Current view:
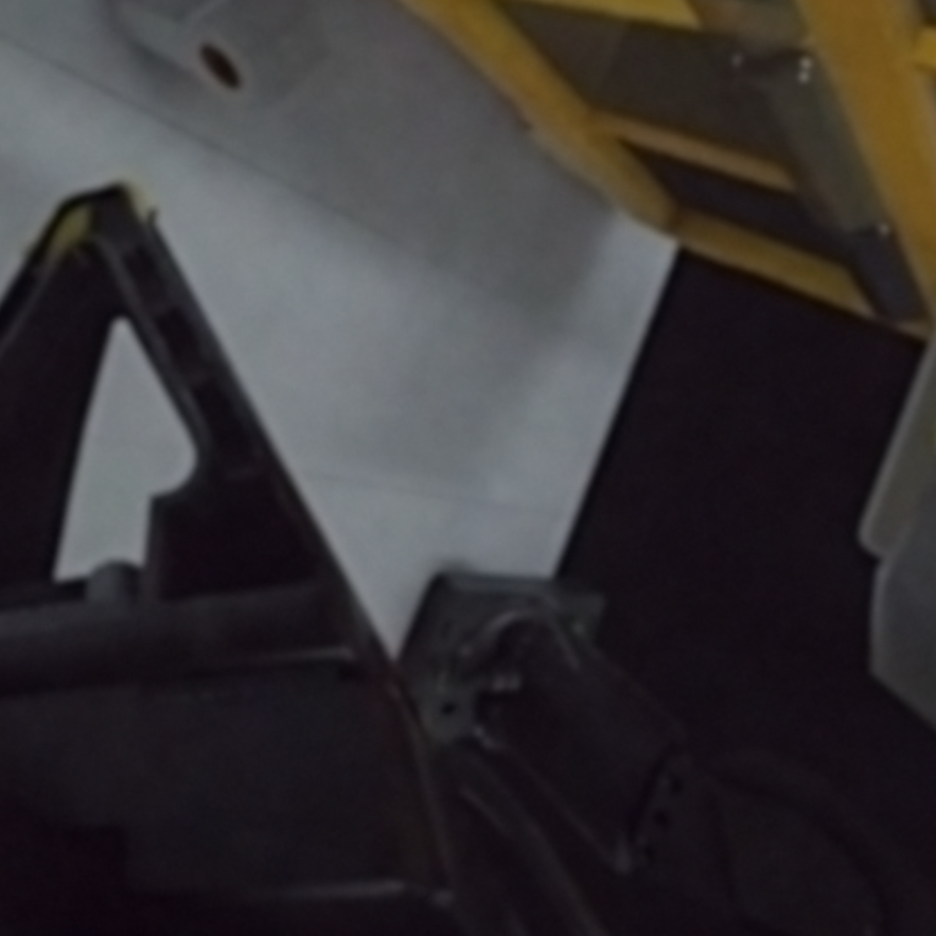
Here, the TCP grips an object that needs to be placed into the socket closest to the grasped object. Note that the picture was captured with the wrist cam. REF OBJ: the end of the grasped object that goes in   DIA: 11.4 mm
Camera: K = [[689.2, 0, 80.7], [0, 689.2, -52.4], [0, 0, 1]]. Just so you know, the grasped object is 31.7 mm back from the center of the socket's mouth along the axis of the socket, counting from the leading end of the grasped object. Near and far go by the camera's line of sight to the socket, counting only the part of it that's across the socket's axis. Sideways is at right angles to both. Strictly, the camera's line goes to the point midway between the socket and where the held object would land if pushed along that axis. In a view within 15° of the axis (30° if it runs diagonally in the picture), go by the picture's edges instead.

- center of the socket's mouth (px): [219, 66]
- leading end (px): [140, 190]
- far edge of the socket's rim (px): [211, 74]
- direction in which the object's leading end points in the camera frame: [0.77, -0.54, 0.34]
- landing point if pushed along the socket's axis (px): [253, 91]
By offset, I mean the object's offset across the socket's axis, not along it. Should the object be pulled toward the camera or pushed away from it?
pushed
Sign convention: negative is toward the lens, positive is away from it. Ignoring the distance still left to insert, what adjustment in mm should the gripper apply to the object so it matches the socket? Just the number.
4
